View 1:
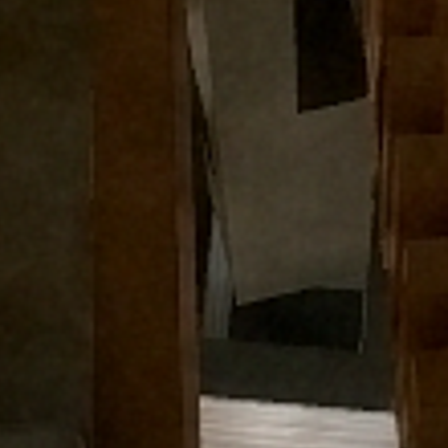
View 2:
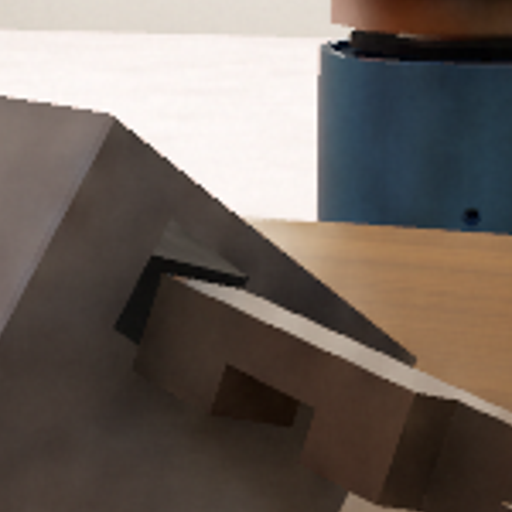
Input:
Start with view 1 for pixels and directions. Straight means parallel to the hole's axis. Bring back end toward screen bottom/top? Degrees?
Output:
Toward screen bottom, 7°

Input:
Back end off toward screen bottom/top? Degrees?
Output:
Toward screen top, 7°

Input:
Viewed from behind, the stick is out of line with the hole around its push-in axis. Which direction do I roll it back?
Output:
Clockwise

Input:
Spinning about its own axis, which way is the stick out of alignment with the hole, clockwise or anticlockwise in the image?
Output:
It's out anticlockwise.

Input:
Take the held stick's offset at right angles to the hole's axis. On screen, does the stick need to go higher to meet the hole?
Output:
No

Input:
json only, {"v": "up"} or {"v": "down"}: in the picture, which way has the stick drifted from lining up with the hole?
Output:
{"v": "up"}

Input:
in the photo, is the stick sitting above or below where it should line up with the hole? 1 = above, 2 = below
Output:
1
